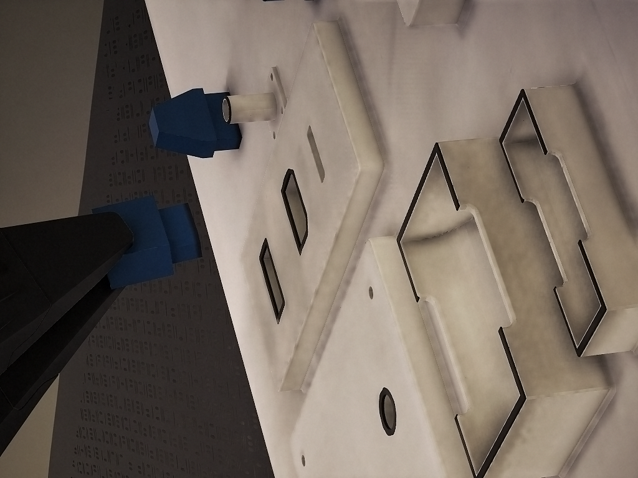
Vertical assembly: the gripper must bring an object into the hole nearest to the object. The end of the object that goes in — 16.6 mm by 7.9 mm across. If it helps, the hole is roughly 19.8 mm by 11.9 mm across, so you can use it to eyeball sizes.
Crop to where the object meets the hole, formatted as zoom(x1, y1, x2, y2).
zoom(110, 100, 370, 360)
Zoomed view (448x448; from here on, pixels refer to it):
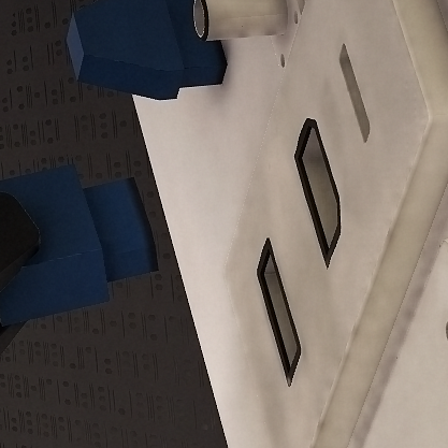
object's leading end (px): (144, 219)
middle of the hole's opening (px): (318, 186)
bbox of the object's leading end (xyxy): [132, 177, 158, 267]
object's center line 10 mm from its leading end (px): (84, 233)
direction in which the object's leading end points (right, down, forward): [0.96, -0.23, 0.15]
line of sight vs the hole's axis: 73 degrees
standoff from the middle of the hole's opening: 29 mm
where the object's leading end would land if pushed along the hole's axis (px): (315, 202)
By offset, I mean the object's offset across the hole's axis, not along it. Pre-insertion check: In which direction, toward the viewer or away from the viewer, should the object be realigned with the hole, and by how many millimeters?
Toward the viewer, 3 mm
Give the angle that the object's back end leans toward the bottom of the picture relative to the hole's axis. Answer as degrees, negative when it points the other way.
7
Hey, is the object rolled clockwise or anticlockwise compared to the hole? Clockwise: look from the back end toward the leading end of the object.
anticlockwise
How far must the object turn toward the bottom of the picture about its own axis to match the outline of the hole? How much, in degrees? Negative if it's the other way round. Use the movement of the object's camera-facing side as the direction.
15
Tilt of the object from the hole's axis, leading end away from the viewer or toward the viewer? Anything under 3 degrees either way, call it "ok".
toward
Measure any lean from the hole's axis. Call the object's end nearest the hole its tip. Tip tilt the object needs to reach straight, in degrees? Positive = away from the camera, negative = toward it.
+9°
